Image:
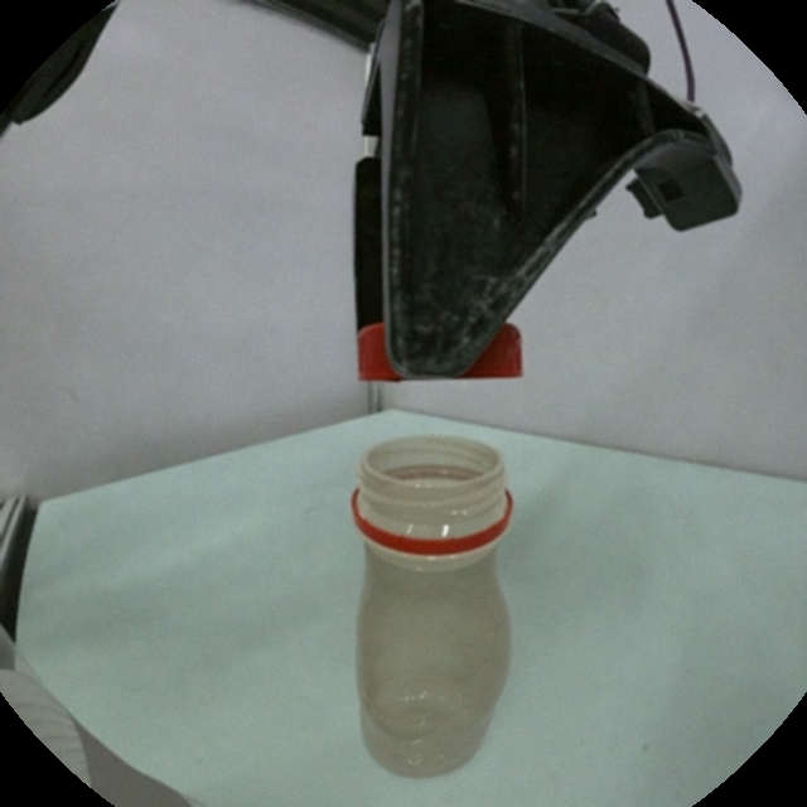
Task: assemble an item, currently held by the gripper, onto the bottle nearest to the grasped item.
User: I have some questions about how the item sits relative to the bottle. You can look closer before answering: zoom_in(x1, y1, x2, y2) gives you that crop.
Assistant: zoom_in(270, 310, 540, 580)
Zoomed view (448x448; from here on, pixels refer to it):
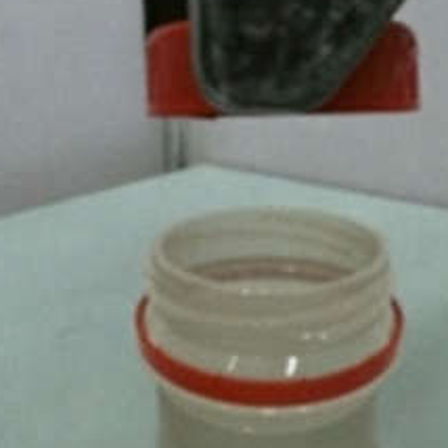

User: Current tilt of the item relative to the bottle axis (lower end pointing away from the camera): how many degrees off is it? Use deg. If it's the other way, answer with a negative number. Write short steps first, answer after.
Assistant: If it were straight, the item would be seen about 82° from end-on
It's seen about 89° from end-on
Its upper end leans 89 - 82 = 7° away from the camera, so its lower end points toward the camera
Answer: -7

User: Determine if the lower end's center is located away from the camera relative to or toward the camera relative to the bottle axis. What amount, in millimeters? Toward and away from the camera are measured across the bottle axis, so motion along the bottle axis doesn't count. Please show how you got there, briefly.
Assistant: Lower end at (283, 112), bottle at (270, 240)
Gap along the axis ≈ 17.5 mm
Pushed straight on, it lands at (282, 226)
Its miss has a component of 14.4 px away from the camera
Scale that way ≈ 2.29 px/mm
Offset = 14.4 / 2.29 = 6.3 mm
Answer: 6.3 mm away

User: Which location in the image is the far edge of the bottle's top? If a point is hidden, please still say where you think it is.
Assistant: (272, 204)

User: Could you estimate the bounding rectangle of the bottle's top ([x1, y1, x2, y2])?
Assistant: [150, 205, 390, 291]

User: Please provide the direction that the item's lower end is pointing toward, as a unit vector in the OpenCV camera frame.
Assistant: [0.03, 1.00, 0.09]

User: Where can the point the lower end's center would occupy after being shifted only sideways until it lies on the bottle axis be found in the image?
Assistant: (271, 119)
